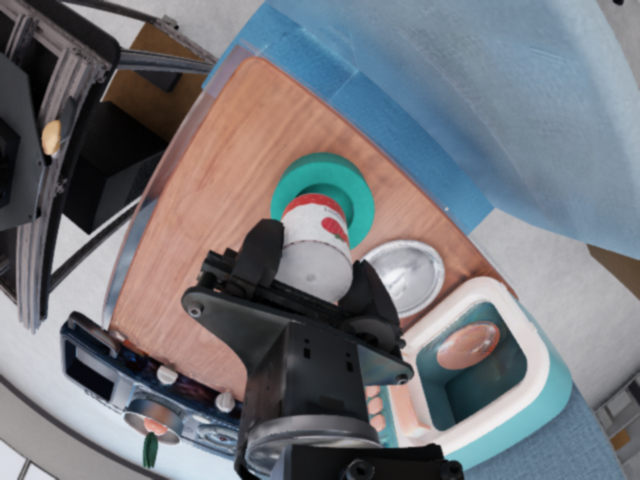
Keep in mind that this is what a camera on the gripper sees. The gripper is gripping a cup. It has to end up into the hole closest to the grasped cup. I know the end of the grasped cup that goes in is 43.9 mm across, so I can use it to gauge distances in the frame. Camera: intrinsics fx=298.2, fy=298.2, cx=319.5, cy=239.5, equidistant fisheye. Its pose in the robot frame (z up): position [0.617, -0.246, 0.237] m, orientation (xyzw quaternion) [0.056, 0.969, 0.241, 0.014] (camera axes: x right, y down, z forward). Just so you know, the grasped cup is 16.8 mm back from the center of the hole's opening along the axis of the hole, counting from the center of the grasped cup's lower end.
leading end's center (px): (313, 222)
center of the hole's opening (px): (322, 213)
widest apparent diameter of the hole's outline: 63 px
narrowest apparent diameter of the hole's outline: 58 px
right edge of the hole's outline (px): (354, 213)
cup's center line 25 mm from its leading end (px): (312, 241)
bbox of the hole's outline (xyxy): [291, 183, 354, 241]
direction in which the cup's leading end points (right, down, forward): [0.01, -0.53, 0.85]
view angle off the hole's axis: 23°
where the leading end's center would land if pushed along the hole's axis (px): (314, 212)
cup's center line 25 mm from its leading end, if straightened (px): (313, 239)
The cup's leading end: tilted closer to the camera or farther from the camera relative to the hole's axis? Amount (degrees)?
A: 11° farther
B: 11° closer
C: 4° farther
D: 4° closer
D
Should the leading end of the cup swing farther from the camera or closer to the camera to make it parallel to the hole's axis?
farther
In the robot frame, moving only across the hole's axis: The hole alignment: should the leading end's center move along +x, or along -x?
-x
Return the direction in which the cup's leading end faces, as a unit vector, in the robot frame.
[-0.02, -0.07, -1.00]
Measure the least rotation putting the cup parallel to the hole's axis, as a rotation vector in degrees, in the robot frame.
[4, -1, 0]
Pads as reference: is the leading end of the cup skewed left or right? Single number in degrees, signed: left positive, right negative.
0
